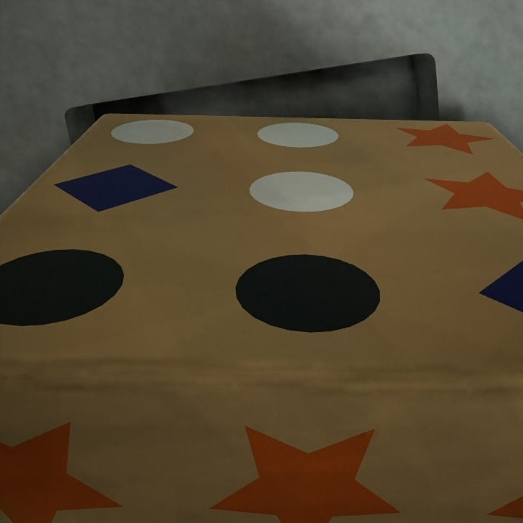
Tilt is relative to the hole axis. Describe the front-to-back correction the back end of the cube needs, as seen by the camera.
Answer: Leaning toward the camera
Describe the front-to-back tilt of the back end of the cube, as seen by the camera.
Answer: Leaning away from the camera
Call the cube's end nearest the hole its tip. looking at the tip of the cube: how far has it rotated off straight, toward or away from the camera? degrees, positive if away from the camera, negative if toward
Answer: -9°
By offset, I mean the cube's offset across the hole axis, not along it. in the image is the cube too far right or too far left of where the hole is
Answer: too far right
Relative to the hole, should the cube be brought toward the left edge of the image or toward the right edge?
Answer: It should be brought toward the left edge.
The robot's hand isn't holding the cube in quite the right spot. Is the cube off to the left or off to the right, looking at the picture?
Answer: It's off to the right.
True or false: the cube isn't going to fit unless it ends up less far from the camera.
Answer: True
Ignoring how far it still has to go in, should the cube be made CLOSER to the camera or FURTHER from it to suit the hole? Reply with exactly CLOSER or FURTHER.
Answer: CLOSER
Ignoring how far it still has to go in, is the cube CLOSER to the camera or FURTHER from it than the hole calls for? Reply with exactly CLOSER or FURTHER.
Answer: FURTHER
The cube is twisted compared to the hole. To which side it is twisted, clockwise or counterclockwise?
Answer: Clockwise
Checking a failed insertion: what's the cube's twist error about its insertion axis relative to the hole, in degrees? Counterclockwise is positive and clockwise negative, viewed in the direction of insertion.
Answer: -10°
